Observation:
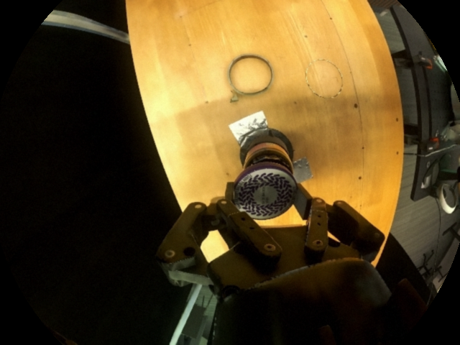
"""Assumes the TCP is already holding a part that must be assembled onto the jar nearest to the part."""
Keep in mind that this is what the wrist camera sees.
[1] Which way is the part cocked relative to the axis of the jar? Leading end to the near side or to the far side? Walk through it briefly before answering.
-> Leading end at (264, 190)
10 mm back along its center line: (265, 196)
If it were straight, that would be at (264, 195)
The difference has a component of 1.5 px to the far side
At about 0.9 px/mm, that's 1.5 / 0.9 = 1.7 mm
Its tail end leans asin(1.7 / 10) = 10° that way, so its leading end points to the near side
Answer: near side
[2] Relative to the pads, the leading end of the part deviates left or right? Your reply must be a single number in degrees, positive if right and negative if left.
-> 0
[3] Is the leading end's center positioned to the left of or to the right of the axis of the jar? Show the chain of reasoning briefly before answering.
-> Leading end at (264, 190), jar at (269, 182)
Gap along the axis ≈ 31.3 mm
Pushed straight on, it lands at (264, 179)
Its miss has a component of 4.7 px left
Scale that way ≈ 0.83 px/mm
Offset = 4.7 / 0.83 = 5.7 mm
Answer: left
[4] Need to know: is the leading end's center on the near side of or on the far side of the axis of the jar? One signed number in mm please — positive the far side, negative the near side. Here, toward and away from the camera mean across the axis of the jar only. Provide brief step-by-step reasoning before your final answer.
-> Leading end at (264, 190), jar at (269, 182)
Gap along the axis ≈ 31.3 mm
Pushed straight on, it lands at (264, 179)
Its miss has a component of 3.5 px to the near side
Scale that way ≈ 0.77 px/mm
Offset = 3.5 / 0.77 = 4.5 mm
Answer: -4.5
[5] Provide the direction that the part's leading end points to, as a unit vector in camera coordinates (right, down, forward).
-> [0.03, -0.49, 0.87]
